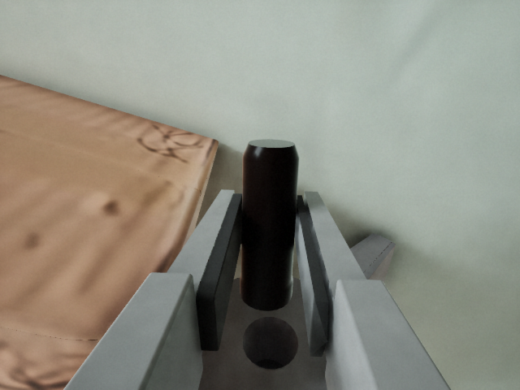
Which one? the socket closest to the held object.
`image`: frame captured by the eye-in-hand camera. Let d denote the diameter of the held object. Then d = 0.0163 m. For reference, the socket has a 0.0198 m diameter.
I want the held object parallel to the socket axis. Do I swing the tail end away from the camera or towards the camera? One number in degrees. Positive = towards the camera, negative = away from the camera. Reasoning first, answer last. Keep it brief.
If it were straight, the held object would be seen about 42° from end-on
It's seen about 50° from end-on
Its tail end leans 50 - 42 = 8° away from the camera, so its leading end points towards the camera
Final answer: 8
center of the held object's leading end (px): (265, 291)
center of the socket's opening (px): (270, 340)
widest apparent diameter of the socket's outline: 56 px
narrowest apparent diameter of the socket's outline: 52 px
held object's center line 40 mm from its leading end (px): (270, 169)
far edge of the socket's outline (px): (271, 316)
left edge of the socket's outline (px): (242, 338)
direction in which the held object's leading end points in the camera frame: [-0.02, 0.93, 0.36]
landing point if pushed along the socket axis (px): (264, 340)
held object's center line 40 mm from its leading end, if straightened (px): (270, 176)
